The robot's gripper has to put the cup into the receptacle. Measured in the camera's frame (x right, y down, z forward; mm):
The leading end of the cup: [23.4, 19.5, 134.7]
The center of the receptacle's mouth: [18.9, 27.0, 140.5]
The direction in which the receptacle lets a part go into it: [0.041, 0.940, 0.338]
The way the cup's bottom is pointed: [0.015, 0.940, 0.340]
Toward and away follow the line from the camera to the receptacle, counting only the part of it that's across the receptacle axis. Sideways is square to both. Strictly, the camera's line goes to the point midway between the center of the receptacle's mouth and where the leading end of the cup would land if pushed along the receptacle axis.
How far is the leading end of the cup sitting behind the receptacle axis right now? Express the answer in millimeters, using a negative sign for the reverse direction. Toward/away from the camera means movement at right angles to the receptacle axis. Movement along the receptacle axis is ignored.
-2.2

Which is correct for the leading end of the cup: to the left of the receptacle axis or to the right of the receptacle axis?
right

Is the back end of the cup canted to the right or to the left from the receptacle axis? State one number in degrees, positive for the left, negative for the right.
-1
